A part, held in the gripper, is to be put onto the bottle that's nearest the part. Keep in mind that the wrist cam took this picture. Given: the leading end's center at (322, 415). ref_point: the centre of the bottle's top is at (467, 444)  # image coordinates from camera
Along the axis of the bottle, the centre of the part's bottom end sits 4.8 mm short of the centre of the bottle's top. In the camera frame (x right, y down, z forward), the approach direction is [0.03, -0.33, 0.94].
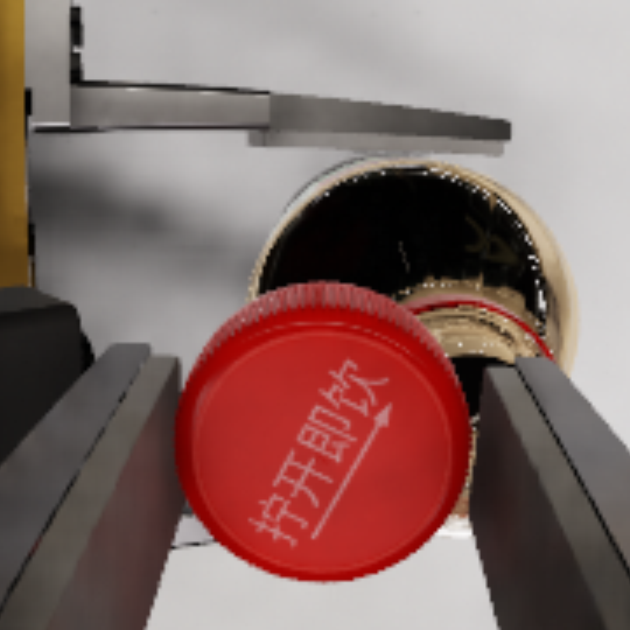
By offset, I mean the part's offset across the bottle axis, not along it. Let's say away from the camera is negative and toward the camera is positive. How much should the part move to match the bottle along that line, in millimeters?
-10 mm
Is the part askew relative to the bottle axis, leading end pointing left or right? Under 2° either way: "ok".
ok
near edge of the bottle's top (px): (443, 343)
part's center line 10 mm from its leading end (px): (322, 448)
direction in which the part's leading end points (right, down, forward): [0.04, -0.33, 0.94]
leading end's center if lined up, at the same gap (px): (474, 459)
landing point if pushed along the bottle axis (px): (322, 402)
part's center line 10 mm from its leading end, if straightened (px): (323, 448)
